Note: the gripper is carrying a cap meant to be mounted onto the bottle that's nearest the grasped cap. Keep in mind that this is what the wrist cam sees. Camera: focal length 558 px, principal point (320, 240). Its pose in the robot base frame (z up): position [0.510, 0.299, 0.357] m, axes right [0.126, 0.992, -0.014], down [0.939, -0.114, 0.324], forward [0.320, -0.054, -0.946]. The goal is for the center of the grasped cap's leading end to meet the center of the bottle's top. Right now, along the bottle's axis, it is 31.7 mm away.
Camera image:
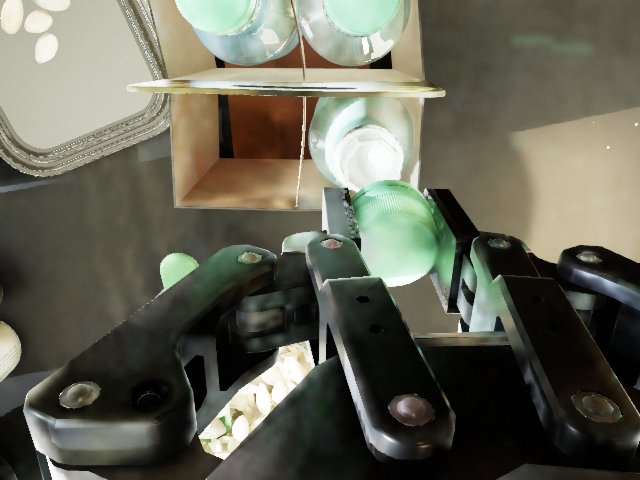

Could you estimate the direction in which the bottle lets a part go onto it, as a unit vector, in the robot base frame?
[0.00, 0.00, -1.00]

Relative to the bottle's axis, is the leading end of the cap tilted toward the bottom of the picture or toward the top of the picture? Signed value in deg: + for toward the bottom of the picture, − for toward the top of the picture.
-17

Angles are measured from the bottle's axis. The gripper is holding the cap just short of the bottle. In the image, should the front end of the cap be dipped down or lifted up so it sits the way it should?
down

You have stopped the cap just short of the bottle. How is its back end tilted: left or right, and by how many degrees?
Right, 3°

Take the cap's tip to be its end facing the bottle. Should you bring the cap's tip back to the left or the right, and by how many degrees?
The right, 3°

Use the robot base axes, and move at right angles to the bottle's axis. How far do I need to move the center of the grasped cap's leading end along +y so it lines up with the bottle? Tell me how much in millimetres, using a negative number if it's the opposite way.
-1.1

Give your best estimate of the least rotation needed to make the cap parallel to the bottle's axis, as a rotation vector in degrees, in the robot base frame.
[1, -18, 0]

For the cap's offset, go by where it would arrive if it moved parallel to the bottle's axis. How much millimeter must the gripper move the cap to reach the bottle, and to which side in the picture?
2.1 mm to the left

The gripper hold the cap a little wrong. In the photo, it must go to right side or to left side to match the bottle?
Left side

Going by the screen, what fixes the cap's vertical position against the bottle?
Bring it higher

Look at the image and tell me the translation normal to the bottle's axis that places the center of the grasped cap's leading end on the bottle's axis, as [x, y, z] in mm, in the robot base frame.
[-7.6, -1.1, 0.0]

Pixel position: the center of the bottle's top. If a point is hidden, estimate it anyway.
(372, 169)

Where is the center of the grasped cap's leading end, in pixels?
(386, 215)

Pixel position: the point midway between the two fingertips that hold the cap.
(382, 218)

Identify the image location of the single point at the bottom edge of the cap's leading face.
(382, 248)

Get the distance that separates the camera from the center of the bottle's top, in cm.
19.7 cm

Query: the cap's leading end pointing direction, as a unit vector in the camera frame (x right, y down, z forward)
[-0.05, -0.59, 0.80]

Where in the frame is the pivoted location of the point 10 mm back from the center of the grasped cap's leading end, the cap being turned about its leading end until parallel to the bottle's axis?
(389, 225)

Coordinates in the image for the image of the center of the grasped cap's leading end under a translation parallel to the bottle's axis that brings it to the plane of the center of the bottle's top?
(377, 189)
